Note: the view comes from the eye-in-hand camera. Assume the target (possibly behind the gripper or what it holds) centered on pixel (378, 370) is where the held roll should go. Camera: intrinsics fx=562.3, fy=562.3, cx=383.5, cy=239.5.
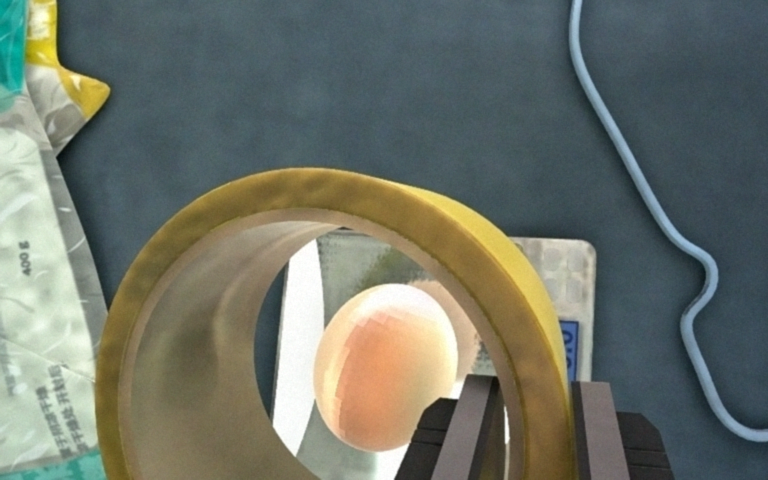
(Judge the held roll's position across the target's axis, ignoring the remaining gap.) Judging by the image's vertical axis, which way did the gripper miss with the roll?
Up
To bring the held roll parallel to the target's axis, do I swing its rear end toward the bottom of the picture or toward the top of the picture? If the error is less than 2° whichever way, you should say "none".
Up
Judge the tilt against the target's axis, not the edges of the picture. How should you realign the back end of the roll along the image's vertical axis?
Tilt it up
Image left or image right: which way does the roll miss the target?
Image right
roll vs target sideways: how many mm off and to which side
2 mm, right
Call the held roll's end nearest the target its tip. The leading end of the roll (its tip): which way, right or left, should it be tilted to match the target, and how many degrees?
Left, 10.6°
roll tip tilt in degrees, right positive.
10.6
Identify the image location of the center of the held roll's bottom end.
x=379, y=363
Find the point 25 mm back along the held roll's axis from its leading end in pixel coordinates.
x=348, y=387
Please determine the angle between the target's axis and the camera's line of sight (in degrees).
9.6°
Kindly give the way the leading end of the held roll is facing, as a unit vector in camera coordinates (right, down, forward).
[0.29, -0.03, 0.96]
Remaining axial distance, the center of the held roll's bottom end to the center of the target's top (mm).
Can't tell exactly from nearly end-on: about 4 to 23 mm. A look from the side would help.
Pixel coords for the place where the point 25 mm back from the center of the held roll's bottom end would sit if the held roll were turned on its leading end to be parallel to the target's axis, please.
x=366, y=373
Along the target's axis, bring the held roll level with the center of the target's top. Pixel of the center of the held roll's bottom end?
x=385, y=357
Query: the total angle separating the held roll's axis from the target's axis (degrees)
13.5°
